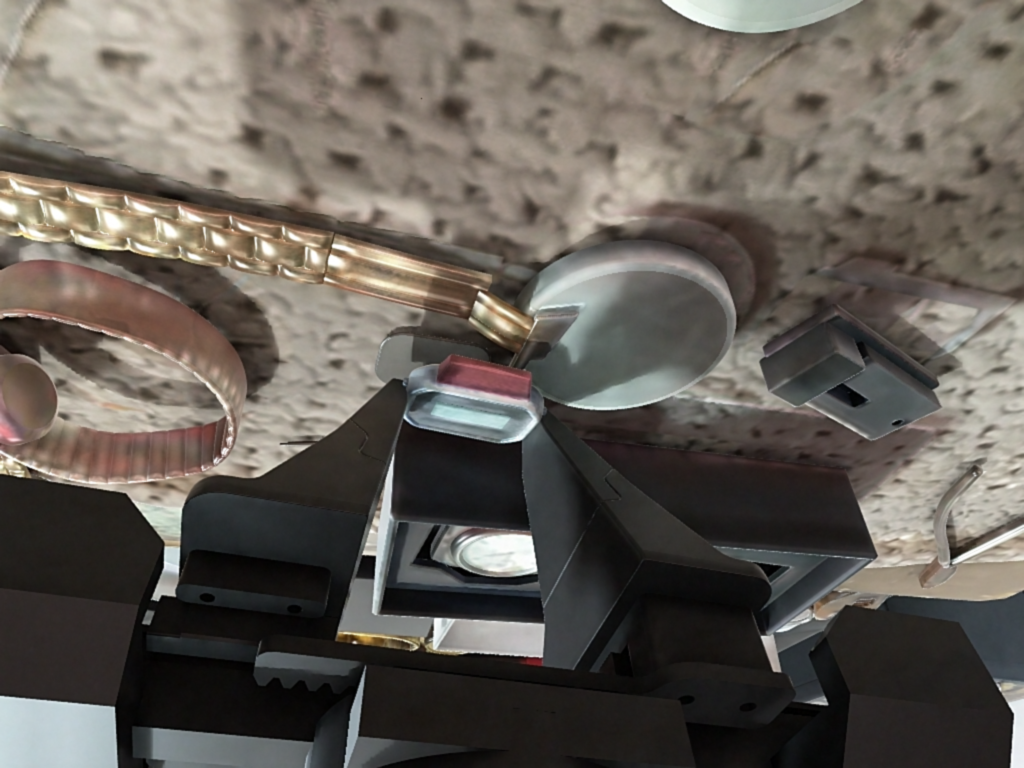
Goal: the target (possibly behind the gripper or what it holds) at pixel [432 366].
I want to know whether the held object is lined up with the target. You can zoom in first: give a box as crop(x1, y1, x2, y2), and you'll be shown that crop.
crop(310, 250, 620, 560)
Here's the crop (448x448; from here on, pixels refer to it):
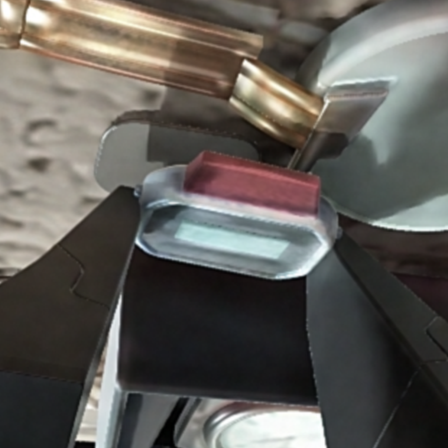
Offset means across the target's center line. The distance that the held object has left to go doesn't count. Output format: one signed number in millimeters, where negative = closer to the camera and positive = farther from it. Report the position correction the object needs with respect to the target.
1.9
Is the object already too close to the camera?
Yes
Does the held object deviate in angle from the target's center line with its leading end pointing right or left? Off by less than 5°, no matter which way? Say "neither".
Right
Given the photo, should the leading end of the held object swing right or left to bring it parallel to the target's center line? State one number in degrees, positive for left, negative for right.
7
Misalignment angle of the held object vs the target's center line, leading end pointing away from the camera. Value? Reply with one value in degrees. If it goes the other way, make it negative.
-12
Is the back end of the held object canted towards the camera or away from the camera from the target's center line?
Away
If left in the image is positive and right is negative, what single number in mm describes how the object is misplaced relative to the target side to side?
-10.7 mm
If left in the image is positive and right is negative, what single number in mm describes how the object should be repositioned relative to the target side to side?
+10.7 mm
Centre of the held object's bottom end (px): (235,205)
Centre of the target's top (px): (177,168)
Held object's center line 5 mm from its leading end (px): (232,231)
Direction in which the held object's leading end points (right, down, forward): [0.09, -0.89, 0.44]
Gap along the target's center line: 10.2 mm
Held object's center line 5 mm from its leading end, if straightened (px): (235,228)
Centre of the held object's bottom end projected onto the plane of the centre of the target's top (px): (234,162)
